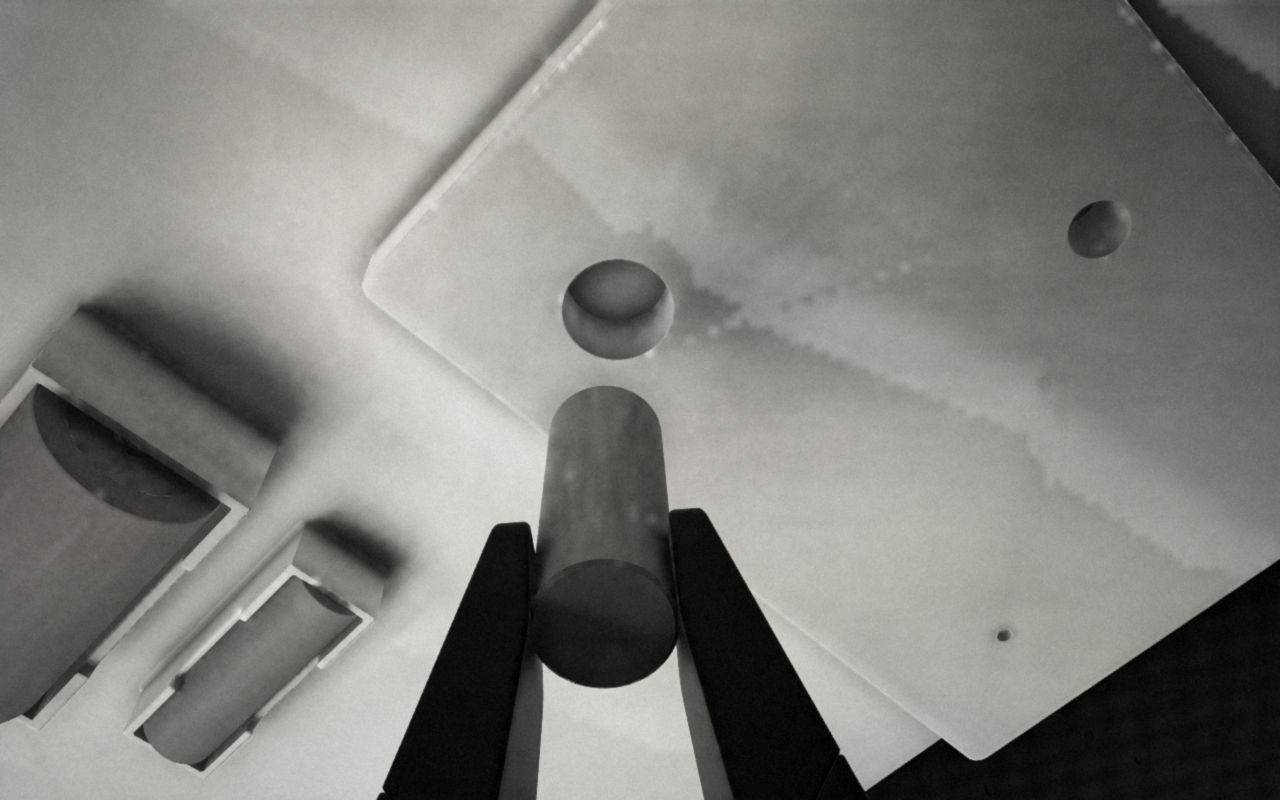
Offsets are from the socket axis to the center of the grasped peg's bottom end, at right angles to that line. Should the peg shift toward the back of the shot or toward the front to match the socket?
Toward the front
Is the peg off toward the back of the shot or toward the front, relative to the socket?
Toward the back
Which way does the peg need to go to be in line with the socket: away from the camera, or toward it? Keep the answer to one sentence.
It needs to go toward the camera.
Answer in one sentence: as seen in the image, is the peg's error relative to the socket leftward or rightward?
Its error is leftward.
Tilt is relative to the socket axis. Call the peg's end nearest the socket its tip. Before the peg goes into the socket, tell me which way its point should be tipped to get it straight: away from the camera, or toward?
Toward
